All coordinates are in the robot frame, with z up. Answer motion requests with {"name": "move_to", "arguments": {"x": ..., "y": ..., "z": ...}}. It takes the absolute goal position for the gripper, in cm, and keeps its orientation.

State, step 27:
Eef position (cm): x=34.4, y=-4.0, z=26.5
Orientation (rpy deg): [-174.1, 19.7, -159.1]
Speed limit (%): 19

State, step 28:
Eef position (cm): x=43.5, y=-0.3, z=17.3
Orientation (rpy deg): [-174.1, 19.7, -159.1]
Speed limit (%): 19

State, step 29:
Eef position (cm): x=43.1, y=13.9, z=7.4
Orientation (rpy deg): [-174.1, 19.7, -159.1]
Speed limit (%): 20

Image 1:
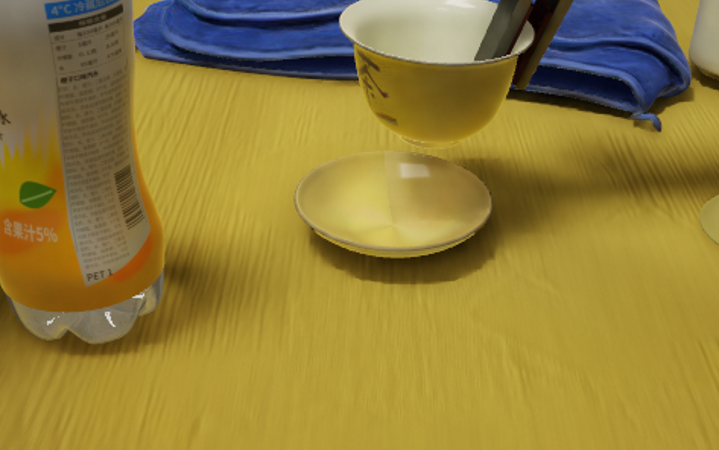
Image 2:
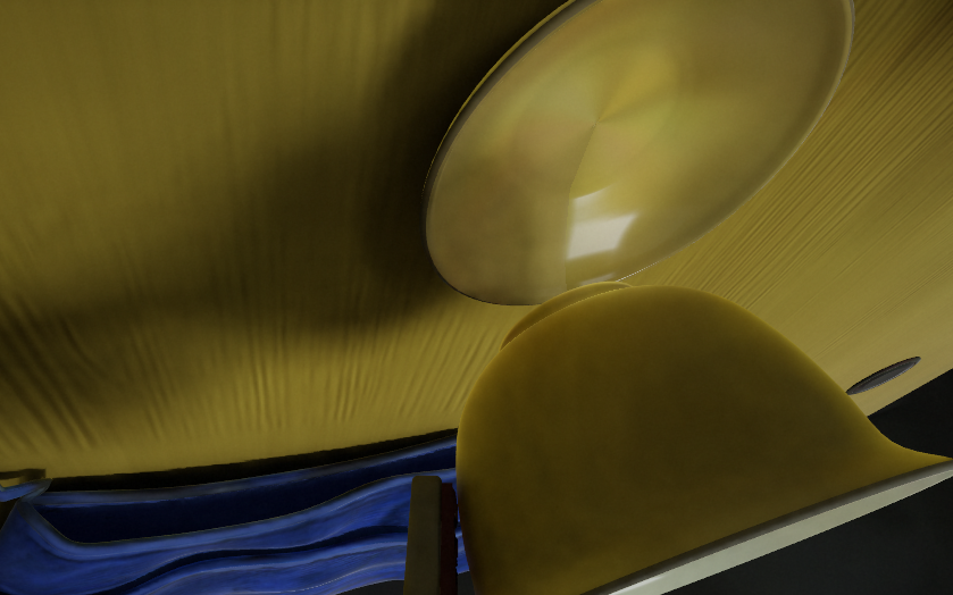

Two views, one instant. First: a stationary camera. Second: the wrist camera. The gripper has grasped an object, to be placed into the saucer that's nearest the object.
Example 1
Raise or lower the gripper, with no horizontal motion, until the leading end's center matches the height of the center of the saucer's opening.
{"name": "move_to", "arguments": {"x": 43.1, "y": 13.9, "z": 5.0}}

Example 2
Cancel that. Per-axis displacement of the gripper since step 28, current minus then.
x=-0.4, y=14.2, z=-9.9
